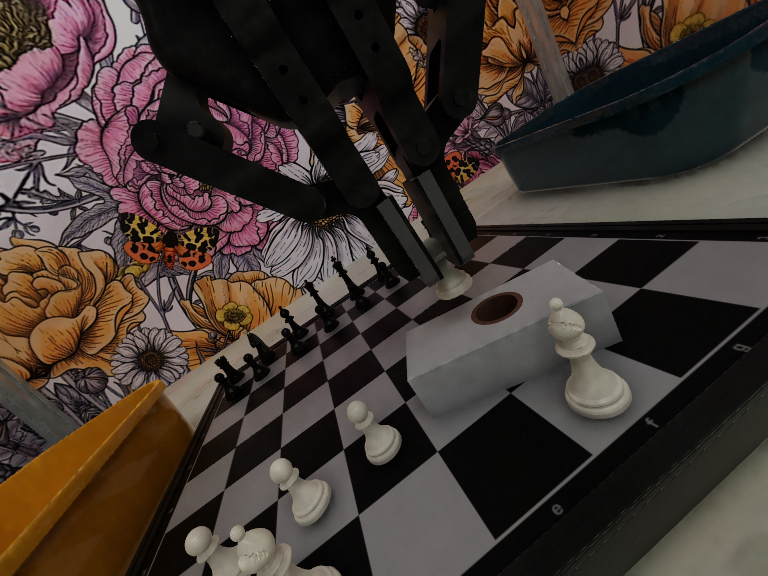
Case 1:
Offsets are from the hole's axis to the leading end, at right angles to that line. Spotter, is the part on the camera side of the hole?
No
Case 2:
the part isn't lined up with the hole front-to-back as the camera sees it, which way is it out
back, away from the camera
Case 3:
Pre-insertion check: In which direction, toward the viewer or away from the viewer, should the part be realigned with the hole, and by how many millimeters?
Toward the viewer, 5.0 mm
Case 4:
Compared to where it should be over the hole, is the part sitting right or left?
left
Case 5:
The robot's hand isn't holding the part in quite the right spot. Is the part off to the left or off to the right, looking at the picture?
It's off to the left.
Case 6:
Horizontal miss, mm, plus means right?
-11.1 mm
